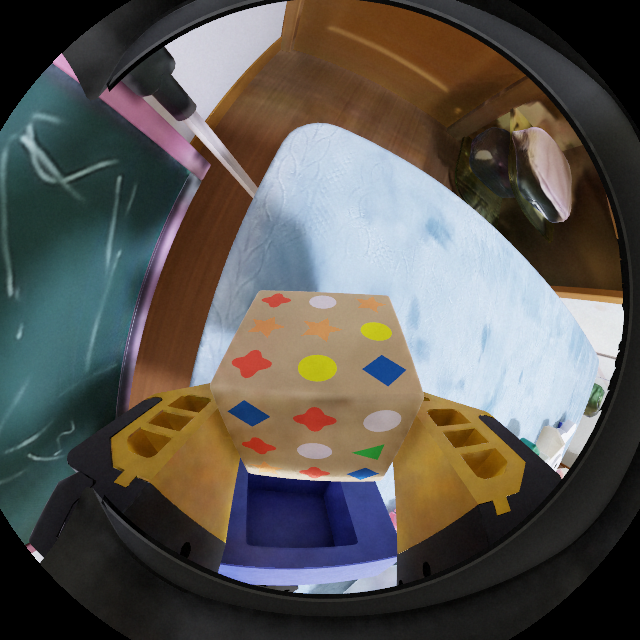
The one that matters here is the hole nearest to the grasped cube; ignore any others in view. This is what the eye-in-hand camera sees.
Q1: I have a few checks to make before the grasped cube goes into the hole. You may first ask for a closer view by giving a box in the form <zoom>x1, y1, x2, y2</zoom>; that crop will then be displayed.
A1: <zoom>120, 320, 440, 640</zoom>
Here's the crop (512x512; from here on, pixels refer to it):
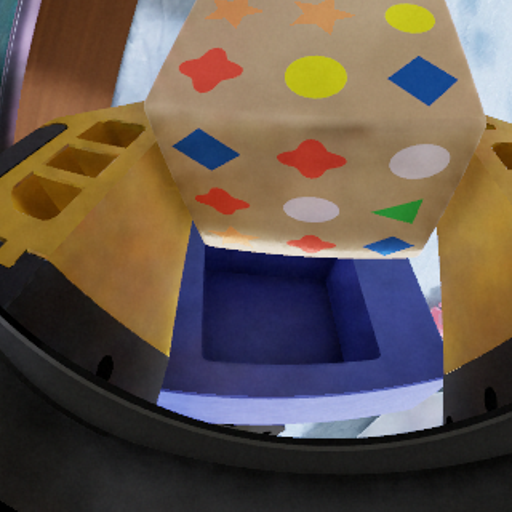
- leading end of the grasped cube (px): (317,171)
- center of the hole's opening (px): (286,293)
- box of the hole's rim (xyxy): [201, 225, 382, 360]
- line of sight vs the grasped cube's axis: 33.3°
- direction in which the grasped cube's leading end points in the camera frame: [-0.02, 0.84, 0.54]
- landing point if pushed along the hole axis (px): (275,276)
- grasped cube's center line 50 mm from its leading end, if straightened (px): (372,15)
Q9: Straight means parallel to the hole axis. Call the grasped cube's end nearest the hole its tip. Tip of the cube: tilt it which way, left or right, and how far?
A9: 9.5° to the left
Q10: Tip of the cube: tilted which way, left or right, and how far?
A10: 9.5° to the right
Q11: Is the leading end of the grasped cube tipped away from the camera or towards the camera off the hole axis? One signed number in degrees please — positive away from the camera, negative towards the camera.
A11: +20.0
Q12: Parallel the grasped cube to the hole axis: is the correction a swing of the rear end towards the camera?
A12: no
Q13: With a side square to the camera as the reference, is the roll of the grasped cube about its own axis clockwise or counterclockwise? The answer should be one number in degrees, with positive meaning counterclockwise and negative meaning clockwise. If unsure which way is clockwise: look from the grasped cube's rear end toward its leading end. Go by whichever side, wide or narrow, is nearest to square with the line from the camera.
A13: -1.9
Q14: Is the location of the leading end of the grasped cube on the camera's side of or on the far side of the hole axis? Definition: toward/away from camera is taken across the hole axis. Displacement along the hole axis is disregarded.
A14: far side
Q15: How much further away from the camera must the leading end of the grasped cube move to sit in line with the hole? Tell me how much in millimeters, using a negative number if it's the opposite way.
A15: -5.6
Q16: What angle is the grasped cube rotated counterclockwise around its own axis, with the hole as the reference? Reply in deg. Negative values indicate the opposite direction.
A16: -10.0
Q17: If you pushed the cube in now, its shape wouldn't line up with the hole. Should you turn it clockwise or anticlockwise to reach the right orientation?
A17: Turn it anticlockwise.
